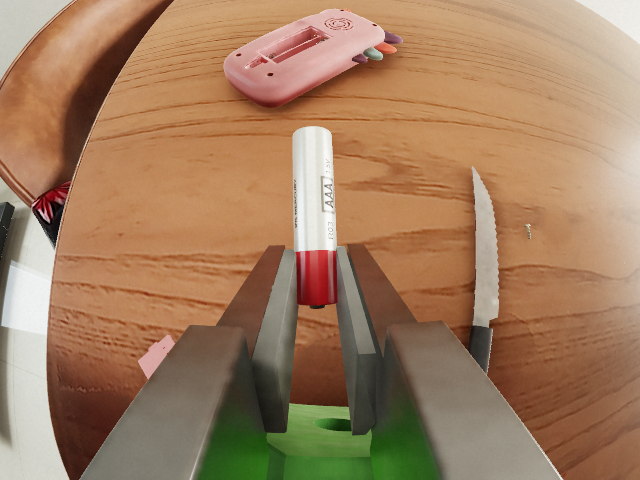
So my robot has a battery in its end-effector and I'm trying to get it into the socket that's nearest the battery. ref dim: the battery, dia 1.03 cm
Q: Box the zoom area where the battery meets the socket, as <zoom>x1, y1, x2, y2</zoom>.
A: <zoom>150, 110, 520, 480</zoom>
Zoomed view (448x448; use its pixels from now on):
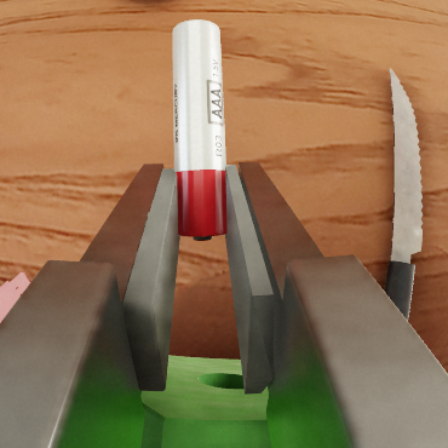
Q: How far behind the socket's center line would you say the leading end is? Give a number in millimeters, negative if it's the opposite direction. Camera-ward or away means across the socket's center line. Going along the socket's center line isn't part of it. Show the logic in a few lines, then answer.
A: Leading end at [202, 240], socket at [229, 380]
Gap along the axis ≈ 28.8 mm
Pushed straight in, it lands at [188, 383]
Its miss has a component of 6.7 px toward the viewer
Scale that way ≈ 1.23 px/mm
Offset = 6.7 / 1.23 = 5.4 mm
Answer: -5.4
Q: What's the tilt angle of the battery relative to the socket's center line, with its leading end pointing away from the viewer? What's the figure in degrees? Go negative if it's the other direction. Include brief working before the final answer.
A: If it were straight, the battery would be seen about 97° from end-on
It's seen about 84° from end-on
Its tail end leans 97 - 84 = 13° toward the viewer, so its leading end points away from the viewer
Answer: +13
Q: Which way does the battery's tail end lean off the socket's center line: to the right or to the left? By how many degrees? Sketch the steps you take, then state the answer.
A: Leading end at [202, 240]
30 mm back along its center line: [197, 91]
If it were straight, that would be at [214, 104]
The difference has a component of 15.6 px to the left
At about 4.65 px/mm, that's 15.6 / 4.65 = 3.4 mm
Its tail end leans asin(3.4 / 30) = 7° that way, so its leading end points to the right
Answer: 7 degrees left
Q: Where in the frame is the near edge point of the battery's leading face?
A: [201, 242]
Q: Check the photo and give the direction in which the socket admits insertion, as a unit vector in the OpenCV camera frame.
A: [-0.09, 0.93, -0.35]
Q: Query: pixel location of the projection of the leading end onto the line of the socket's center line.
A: [241, 246]
